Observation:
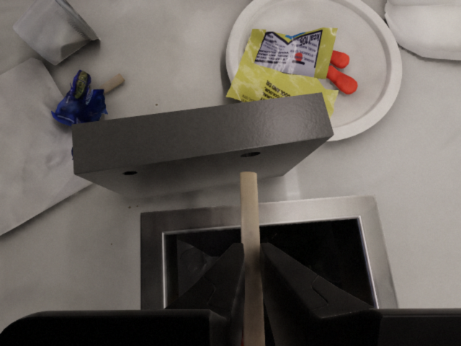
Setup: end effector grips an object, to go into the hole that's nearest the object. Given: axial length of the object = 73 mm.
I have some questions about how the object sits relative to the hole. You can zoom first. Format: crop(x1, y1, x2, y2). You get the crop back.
crop(190, 120, 320, 250)
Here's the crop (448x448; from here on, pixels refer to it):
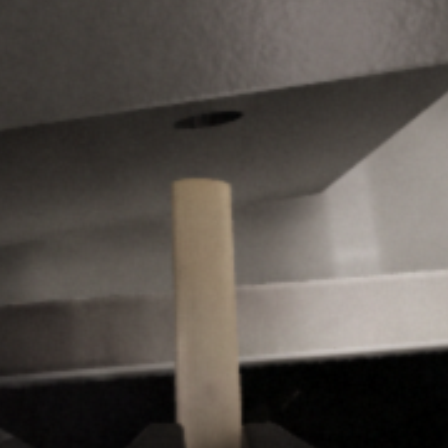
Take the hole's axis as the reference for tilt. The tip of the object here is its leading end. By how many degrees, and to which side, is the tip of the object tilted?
9° to the right
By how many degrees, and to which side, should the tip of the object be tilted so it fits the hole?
9° to the left
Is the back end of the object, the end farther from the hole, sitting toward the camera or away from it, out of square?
Toward the camera
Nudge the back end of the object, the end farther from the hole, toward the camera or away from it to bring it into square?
Away from it
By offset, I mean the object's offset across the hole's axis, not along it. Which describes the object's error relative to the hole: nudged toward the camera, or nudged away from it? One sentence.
It's nudged toward the camera.
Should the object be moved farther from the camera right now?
Yes
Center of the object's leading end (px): (200, 185)
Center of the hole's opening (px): (208, 120)
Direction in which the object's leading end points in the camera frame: [-0.01, -0.93, 0.36]
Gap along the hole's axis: 1.01 cm
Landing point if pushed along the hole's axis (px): (186, 117)
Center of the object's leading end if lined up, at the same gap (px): (221, 186)
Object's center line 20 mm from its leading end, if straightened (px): (229, 327)
